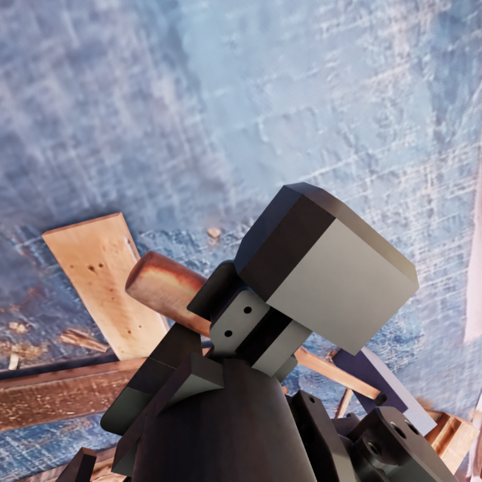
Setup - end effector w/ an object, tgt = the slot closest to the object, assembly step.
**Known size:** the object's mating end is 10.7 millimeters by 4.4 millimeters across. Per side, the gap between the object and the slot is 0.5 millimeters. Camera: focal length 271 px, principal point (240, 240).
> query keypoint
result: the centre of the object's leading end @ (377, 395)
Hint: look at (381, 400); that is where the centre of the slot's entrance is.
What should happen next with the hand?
Twist the object 6 degrees clockwise, as seen from its back end. Shift the object 2.2 mm down in the image and 3.4 mm closer to the camera. Then guide it straight in.
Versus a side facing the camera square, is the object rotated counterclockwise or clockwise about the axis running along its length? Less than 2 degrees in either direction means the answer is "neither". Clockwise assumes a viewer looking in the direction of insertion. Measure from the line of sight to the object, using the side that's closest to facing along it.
Clockwise
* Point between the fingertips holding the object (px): (203, 294)
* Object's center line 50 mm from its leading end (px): (344, 377)
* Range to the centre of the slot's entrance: 32.7 cm
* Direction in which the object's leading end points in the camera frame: [0.77, 0.53, 0.37]
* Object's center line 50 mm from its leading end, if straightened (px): (345, 377)
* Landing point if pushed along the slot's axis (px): (378, 396)
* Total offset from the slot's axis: 4.0 mm
